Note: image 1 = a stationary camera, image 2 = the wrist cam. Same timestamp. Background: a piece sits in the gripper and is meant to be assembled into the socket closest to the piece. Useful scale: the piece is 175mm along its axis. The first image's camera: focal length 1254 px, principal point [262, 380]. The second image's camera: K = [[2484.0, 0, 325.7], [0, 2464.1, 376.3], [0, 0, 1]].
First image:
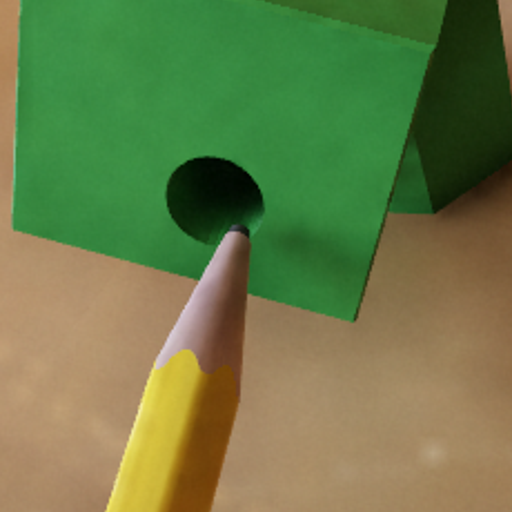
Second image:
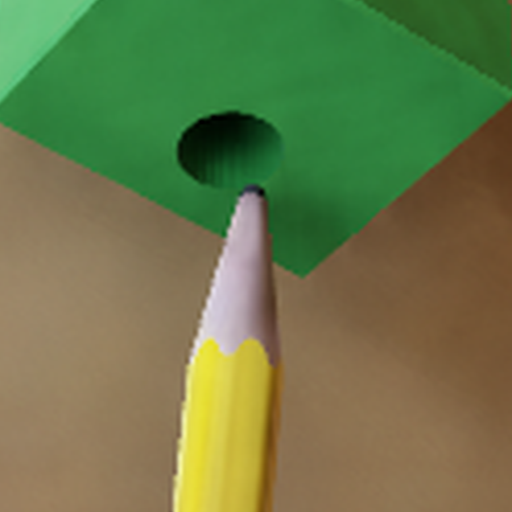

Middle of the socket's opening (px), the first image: [214, 202]
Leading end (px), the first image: [241, 228]
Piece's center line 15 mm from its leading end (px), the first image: [197, 373]
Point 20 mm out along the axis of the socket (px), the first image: [146, 360]
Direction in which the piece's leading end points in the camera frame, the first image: [0.20, -0.78, 0.59]
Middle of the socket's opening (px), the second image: [230, 151]
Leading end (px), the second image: [254, 186]
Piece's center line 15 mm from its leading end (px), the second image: [235, 351]
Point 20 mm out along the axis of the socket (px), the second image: [225, 347]
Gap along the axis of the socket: 1.7 mm
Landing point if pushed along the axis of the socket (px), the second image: [255, 170]
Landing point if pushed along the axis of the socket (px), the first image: [246, 216]
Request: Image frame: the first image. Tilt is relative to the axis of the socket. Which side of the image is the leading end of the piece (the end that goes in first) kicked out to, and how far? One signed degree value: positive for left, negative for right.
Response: 4°
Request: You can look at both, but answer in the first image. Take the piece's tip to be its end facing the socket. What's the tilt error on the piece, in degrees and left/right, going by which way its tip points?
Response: 4° left
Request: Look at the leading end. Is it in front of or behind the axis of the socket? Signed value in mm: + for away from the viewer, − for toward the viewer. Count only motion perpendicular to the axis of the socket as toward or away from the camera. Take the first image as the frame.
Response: 0.0
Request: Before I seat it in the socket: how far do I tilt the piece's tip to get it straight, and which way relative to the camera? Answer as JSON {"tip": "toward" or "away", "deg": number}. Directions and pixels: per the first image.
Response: {"tip": "away", "deg": 10}
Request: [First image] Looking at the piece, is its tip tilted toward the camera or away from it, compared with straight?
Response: toward
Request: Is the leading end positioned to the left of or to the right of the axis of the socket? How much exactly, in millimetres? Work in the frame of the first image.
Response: 2.8 mm right
